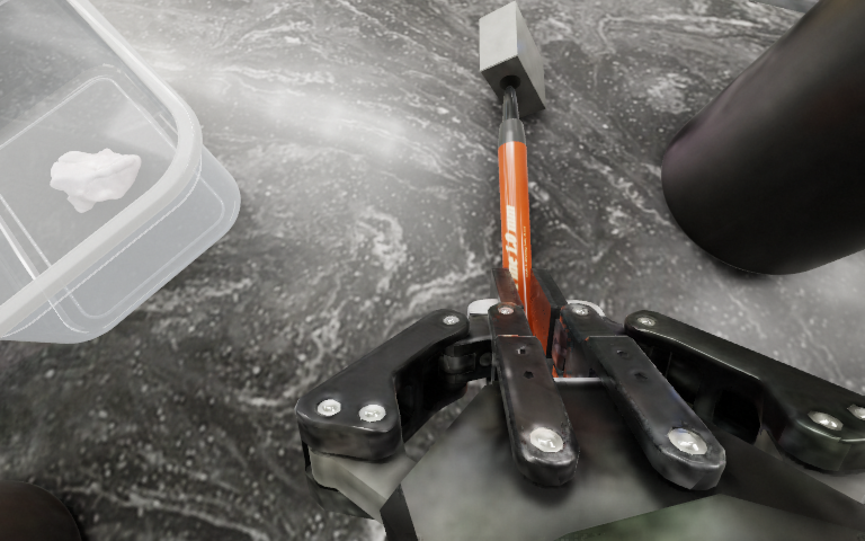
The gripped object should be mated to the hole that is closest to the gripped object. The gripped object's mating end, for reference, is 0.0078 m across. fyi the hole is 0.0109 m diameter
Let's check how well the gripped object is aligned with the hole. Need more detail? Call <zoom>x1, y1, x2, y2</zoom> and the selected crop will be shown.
<zoom>450, 50, 570, 170</zoom>
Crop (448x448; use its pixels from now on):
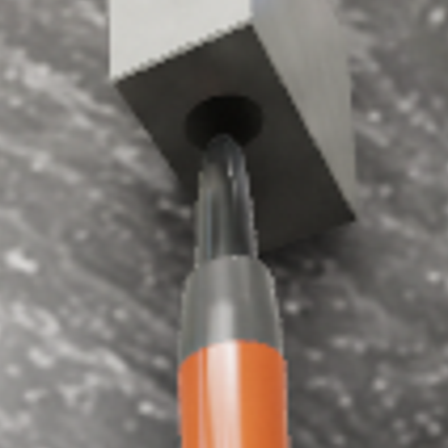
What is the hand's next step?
It's lined up and straight, so push it straight in.
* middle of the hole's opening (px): (223, 124)
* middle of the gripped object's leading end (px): (221, 138)
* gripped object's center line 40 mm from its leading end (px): (232, 395)
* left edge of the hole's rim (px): (182, 129)
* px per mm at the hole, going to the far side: 5.2
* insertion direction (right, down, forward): [0.02, -0.96, 0.27]
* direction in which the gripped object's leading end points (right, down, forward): [0.02, -0.96, 0.27]
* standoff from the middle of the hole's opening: 1.9 mm
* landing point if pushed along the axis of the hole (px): (220, 127)
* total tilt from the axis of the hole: 0.4°
